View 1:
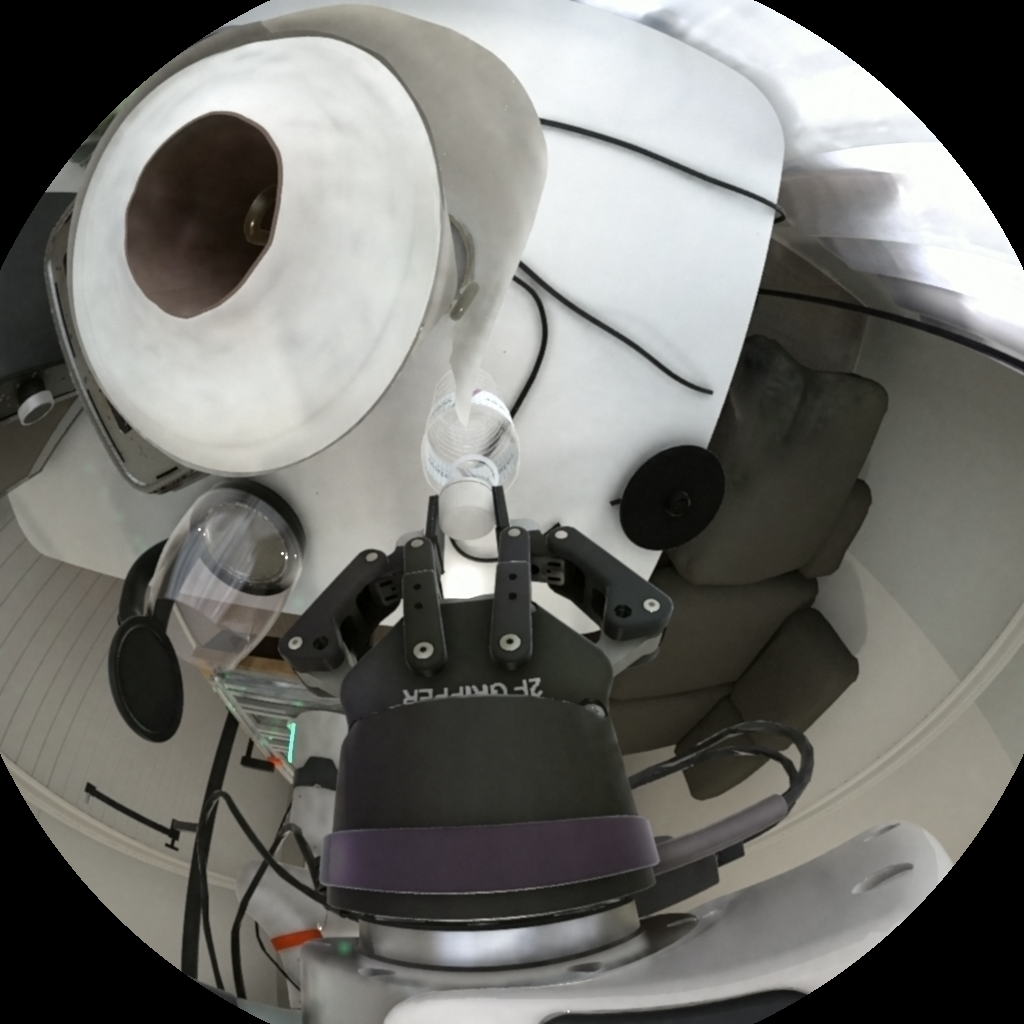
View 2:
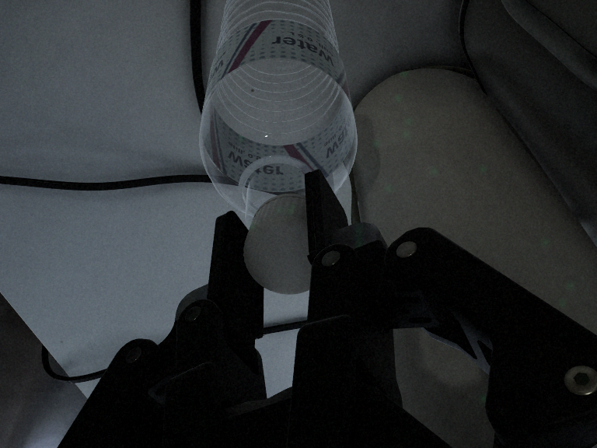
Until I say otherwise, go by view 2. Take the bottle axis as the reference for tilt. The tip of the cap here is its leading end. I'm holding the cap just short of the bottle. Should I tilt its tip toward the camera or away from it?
Toward the camera.
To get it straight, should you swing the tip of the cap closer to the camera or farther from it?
closer
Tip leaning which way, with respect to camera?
Away from the camera.
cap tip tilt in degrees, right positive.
7
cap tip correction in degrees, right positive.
-7
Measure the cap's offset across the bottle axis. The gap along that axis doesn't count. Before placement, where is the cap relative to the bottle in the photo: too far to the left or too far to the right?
It's too far to the right.
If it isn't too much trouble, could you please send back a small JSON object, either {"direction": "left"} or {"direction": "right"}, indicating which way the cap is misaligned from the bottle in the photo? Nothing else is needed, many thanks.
{"direction": "right"}
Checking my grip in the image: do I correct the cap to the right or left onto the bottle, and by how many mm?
Left, 4.8 mm
